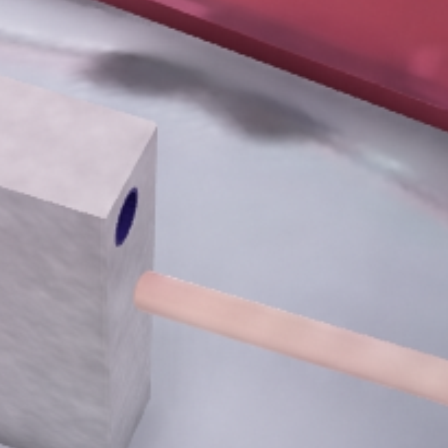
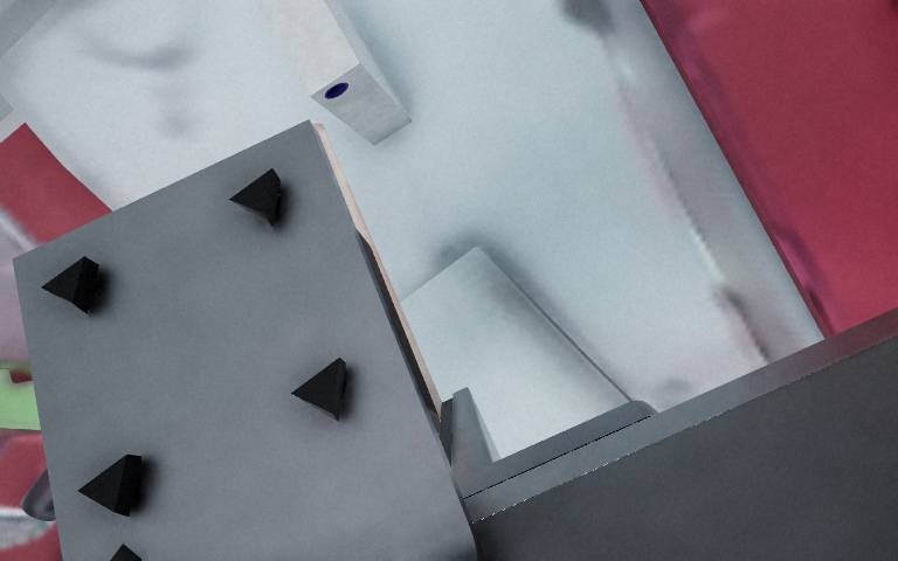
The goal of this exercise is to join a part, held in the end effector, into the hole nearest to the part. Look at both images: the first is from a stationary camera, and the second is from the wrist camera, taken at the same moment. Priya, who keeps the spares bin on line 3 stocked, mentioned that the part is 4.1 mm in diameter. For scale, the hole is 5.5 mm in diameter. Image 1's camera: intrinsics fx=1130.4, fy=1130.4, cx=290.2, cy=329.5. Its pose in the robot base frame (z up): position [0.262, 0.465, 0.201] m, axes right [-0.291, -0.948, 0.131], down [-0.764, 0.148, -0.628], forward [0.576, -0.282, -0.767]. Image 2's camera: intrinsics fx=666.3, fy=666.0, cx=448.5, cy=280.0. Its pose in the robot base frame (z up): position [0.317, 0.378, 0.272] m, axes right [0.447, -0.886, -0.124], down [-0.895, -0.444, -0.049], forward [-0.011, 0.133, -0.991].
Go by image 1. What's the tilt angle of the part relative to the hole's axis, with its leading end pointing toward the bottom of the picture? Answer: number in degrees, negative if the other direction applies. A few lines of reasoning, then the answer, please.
Leading end at x=140, y=289
20 mm back along its center line: x=326, y=346
If it were straight, that would be at x=329, y=348
The difference has a component of 2.8 px toward the top of the picture
At about 10.17 px/mm, that's 2.8 / 10.17 = 0.3 mm
Its tail end leans asin(0.3 / 20) = 1° that way, so its leading end points toward the bottom of the picture
Answer: 1

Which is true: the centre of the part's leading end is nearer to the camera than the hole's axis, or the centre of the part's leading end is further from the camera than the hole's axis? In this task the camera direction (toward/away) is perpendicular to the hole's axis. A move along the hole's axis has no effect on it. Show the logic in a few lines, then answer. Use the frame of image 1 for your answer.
Image 1: leading end at x=140, y=289, hole at x=126, y=216
Image 2: leading end at x=315, y=126, hole at x=336, y=90
Let g be the gap along the axis, d the offset away from image 1's camera, and s the offset downward in image 1
s ≈ 6.7 mm
In image 1 it looks 3.4 mm out along the axis: 0.97 g + 0.25 d - 0.01 s = 3.4
In image 2 it looks -9.1 mm across the axis (right is positive): 0.72 d - 0.69 s = -9.1
Solving: g = 5.2 mm, d = -6.2 mm
Answer: Nearer

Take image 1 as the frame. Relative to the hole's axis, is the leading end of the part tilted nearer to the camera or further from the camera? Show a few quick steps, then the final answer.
If it were straight, the part would be seen about 77° from end-on
It's seen about 69° from end-on
Its tail end leans 77 - 69 = 8° nearer to the camera, so its leading end points further from the camera
Answer: Further

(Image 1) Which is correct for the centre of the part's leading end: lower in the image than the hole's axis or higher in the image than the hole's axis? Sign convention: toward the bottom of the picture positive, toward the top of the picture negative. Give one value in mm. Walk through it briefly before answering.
Leading end at x=140, y=289, hole at x=126, y=216
Gap along the axis ≈ 5.1 mm
Pushed straight in, it lands at x=93, y=274
Its miss has a component of 64.8 px toward the bottom of the picture
Scale that way ≈ 9.62 px/mm
Offset = 64.8 / 9.62 = 6.7 mm
Answer: 6.7
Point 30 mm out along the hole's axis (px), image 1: x=396, y=300
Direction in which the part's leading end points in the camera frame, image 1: [-0.93, -0.28, 0.22]
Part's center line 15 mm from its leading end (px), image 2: x=337, y=178
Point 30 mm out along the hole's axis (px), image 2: x=394, y=193
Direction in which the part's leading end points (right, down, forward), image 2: [-0.40, -0.89, 0.21]
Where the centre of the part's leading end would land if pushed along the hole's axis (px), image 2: x=305, y=109
